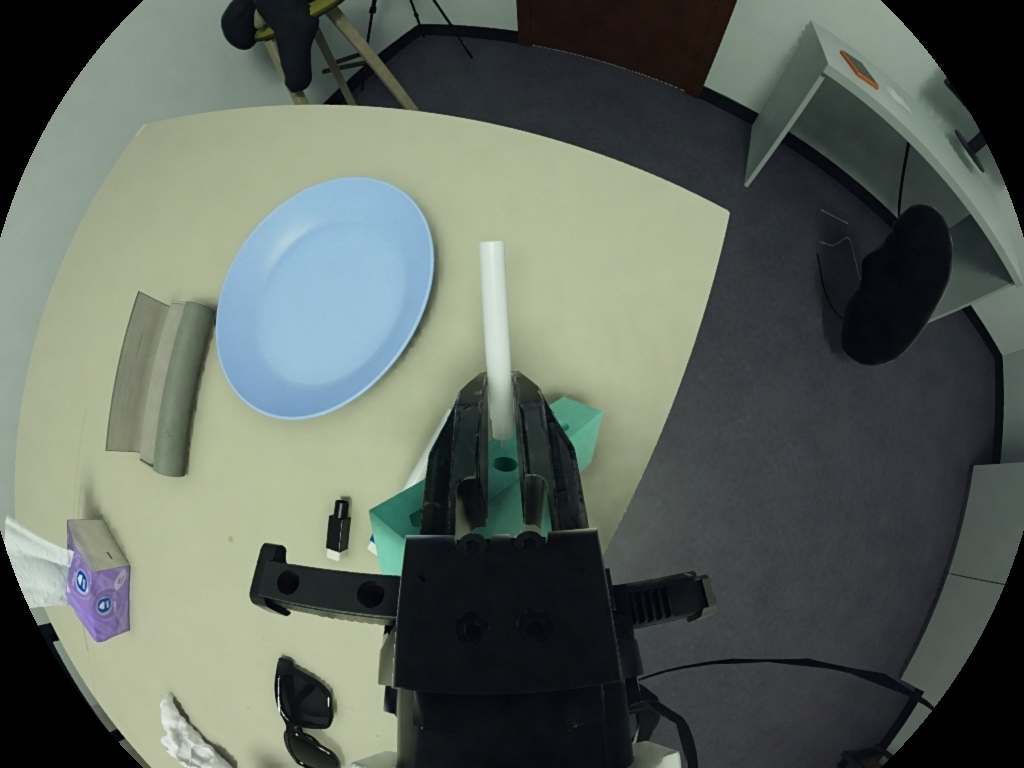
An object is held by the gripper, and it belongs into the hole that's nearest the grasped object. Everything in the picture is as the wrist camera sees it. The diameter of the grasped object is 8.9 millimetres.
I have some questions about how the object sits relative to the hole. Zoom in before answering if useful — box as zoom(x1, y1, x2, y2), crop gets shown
zoom(430, 350, 570, 490)
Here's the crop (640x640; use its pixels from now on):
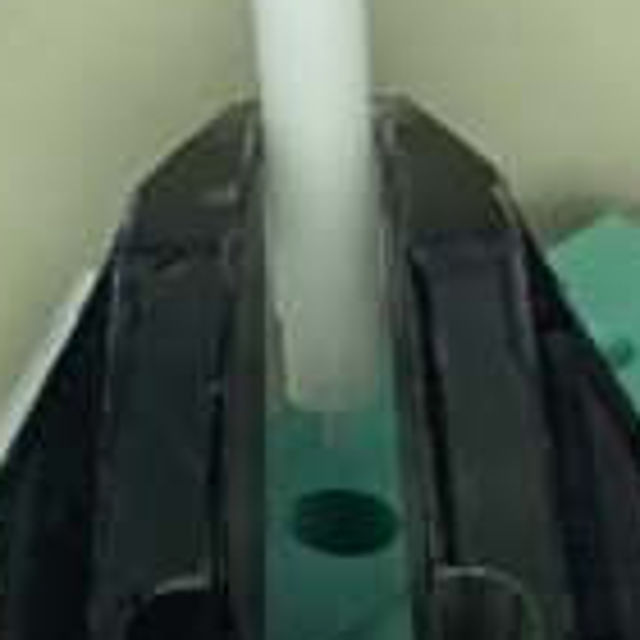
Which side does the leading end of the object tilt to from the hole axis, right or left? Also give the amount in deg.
8 degrees right
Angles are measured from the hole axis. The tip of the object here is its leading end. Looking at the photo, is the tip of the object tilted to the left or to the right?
To the right.
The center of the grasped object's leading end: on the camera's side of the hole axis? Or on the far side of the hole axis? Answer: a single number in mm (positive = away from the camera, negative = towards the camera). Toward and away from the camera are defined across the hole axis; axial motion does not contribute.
9.2
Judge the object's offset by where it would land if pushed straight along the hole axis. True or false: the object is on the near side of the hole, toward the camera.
False
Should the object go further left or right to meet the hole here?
right
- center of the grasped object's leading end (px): (338,445)
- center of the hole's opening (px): (343,521)
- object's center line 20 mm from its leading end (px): (325,238)
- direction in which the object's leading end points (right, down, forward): [0.05, 0.93, 0.38]
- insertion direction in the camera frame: [-0.09, 0.92, 0.38]
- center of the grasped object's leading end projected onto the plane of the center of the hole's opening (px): (337,461)
